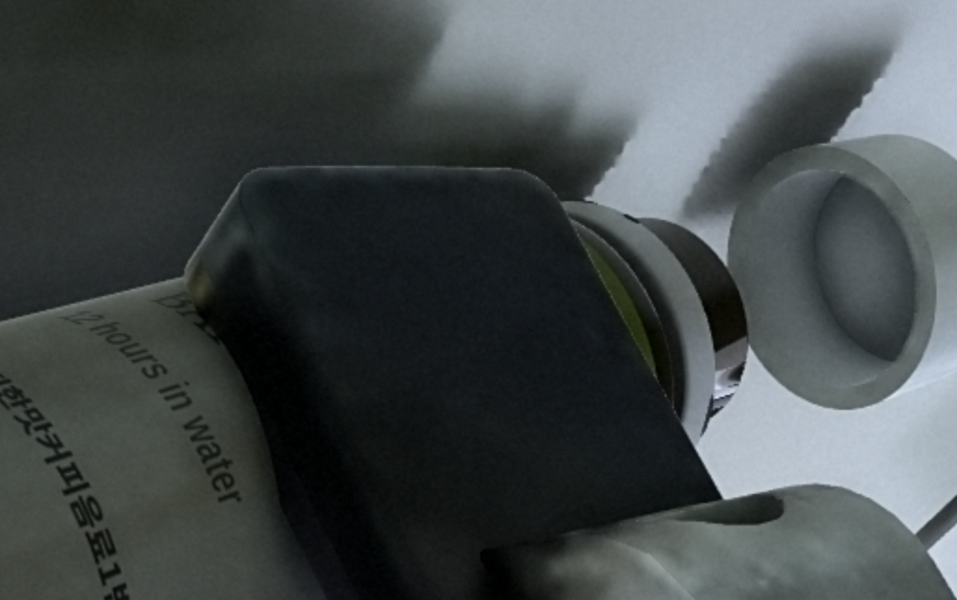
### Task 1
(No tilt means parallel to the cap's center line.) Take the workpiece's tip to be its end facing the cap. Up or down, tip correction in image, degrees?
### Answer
Down 3.4°
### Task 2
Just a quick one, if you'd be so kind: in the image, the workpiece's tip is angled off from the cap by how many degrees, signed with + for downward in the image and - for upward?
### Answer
-3.4°
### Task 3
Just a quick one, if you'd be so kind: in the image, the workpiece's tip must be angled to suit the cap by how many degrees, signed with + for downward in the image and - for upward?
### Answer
+3.4°
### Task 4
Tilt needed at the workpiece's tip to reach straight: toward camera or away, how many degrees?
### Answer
Toward, 8.5°
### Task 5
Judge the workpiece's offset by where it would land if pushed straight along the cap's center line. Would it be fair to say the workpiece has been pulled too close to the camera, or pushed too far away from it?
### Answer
pushed
